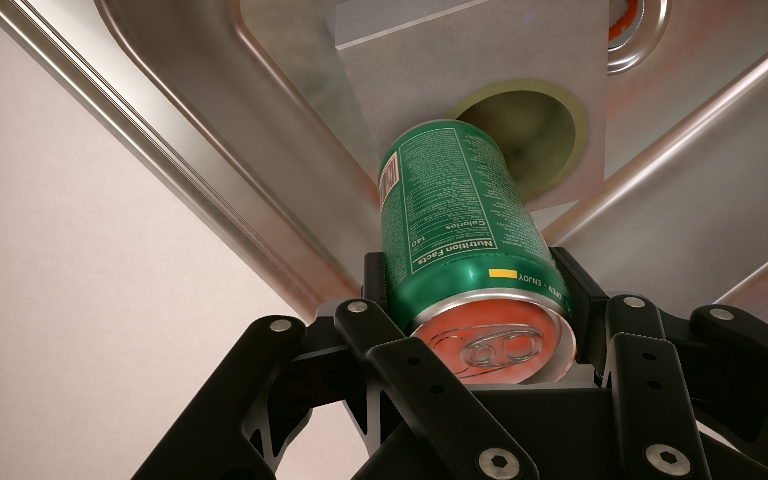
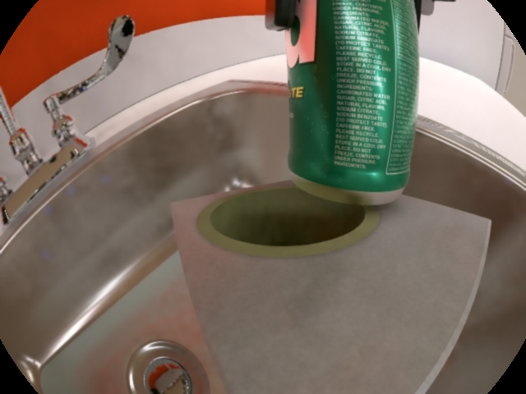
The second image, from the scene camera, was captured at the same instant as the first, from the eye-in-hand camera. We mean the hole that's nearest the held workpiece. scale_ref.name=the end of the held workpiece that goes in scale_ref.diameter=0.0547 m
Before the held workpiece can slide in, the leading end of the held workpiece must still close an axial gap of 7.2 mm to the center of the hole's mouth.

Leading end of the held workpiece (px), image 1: (439,172)
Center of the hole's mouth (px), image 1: (506,151)
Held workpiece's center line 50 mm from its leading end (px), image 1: (456,243)
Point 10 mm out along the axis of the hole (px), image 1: (511,165)
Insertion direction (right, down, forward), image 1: [-0.05, -0.73, 0.68]
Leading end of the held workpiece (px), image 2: (346,179)
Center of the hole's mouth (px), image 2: (287,207)
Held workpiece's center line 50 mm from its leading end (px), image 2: (353,66)
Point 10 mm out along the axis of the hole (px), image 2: (286,182)
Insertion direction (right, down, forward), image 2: [0.07, 0.96, 0.28]
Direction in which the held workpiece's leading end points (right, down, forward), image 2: [0.02, 0.90, 0.43]
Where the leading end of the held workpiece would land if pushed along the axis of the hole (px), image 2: (346,195)
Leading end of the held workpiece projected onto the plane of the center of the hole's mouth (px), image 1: (437,162)
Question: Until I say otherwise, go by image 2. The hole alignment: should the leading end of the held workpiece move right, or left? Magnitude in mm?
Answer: Left, 25.2 mm
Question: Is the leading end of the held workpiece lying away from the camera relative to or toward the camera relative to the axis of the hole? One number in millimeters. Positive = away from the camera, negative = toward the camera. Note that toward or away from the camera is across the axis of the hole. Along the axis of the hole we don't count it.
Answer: 17.5
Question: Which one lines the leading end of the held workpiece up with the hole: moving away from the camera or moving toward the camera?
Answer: Toward
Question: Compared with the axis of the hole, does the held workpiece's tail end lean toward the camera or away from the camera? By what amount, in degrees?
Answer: Toward, 8°
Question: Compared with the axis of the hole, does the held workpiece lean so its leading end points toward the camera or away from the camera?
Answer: Away
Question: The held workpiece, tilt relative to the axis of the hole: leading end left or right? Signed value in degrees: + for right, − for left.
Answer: -5
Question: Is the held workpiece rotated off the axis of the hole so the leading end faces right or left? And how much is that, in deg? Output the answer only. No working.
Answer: Left, 5°
